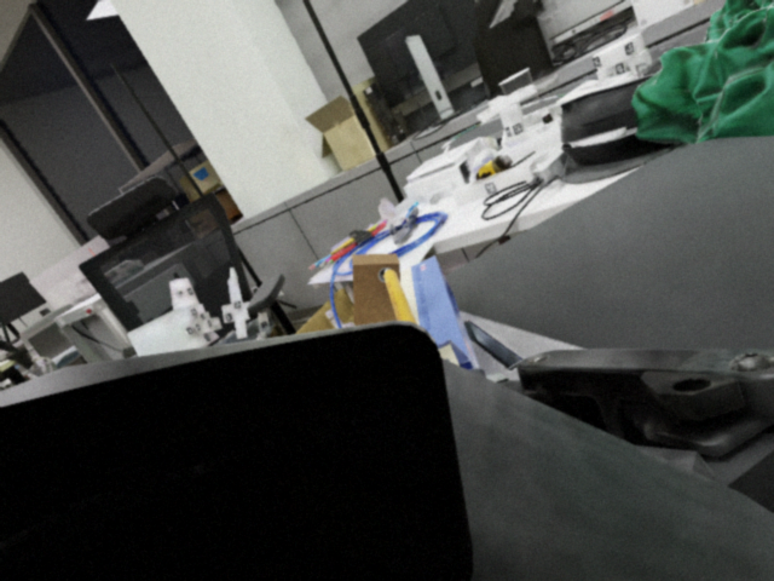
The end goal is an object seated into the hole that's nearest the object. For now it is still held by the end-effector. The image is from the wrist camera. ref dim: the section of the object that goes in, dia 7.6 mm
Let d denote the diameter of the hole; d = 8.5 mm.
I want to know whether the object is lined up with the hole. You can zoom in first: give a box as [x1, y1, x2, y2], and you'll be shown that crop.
[330, 210, 460, 340]
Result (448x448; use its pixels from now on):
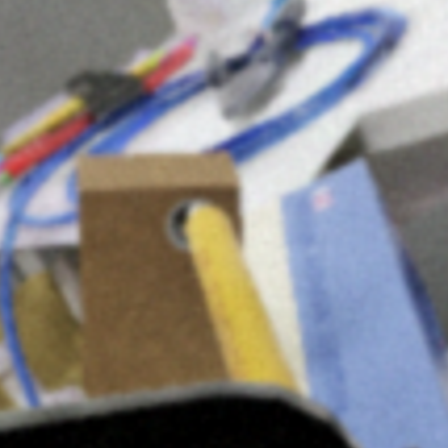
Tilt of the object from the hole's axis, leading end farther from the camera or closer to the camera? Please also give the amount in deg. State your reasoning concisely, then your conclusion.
Leading end at (202, 212)
50 mm back along its center line: (229, 289)
If it were straight, that would be at (227, 298)
The difference has a component of 8.1 px closer to the camera
At about 6.25 px/mm, that's 8.1 / 6.25 = 1.3 mm
Its rear end leans asin(1.3 / 50) = 1° that way, so its leading end points farther from the camera
Answer: Farther, 1°
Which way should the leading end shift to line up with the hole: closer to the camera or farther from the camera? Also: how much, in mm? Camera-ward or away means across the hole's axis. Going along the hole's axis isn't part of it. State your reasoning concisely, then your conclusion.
Leading end at (202, 212), hole at (194, 225)
Gap along the axis ≈ 17.0 mm
Pushed straight in, it lands at (195, 188)
Its miss has a component of 35.2 px closer to the camera
Scale that way ≈ 5.1 px/mm
Offset = 35.2 / 5.1 = 6.9 mm
Answer: Farther, 6.9 mm
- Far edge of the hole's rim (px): (200, 245)
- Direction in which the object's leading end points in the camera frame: [-0.08, -0.27, 0.96]
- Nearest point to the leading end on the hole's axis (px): (201, 250)
